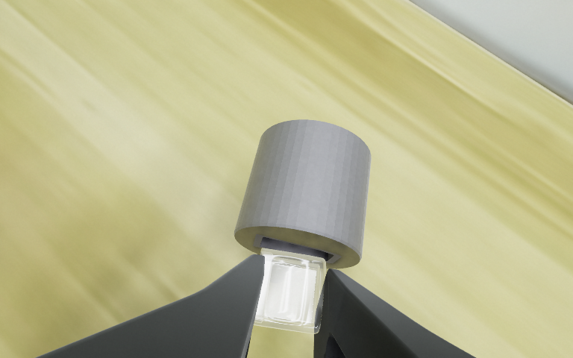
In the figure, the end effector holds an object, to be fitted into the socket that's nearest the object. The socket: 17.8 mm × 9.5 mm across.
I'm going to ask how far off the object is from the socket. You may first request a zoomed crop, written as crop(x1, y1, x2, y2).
crop(190, 190, 340, 340)
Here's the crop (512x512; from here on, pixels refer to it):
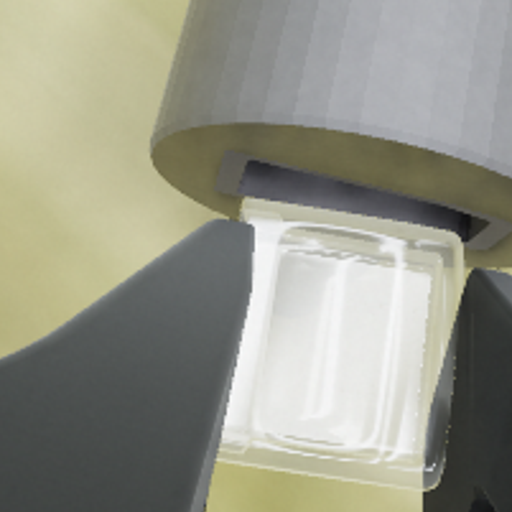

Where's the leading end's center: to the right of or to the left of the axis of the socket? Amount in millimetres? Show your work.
Leading end at (352, 221), socket at (361, 205)
Gap along the axis ≈ 1.7 mm
Pushed straight in, it lands at (357, 198)
Its miss has a component of 5.3 px left
Scale that way ≈ 13.84 px/mm
Offset = 5.3 / 13.84 = 0.4 mm
Answer: left, 0.4 mm

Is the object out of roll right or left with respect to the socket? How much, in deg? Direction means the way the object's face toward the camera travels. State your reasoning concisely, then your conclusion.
Across its leading end, its midline runs from (245, 205) to (461, 237)
Matched to the socket, that would run from (245, 202) to (458, 240)
So it's rolled about 7° left
Answer: left, 7°

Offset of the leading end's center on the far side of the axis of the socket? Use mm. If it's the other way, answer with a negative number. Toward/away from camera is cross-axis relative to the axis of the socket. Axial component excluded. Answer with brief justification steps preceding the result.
Leading end at (352, 221), socket at (361, 205)
Gap along the axis ≈ 1.7 mm
Pushed straight in, it lands at (357, 198)
Its miss has a component of 5.8 px to the near side
Scale that way ≈ 3.78 px/mm
Offset = 5.8 / 3.78 = 1.5 mm
Answer: -1.5

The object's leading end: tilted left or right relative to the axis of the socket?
left

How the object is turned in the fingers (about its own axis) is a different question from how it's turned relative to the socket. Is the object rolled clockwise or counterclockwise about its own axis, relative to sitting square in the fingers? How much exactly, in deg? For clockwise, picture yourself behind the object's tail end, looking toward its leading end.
counterclockwise, 6°

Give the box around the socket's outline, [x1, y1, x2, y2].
[238, 162, 490, 242]

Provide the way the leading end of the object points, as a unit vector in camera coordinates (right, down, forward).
[0.14, -0.89, 0.43]

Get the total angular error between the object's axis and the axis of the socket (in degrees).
3°
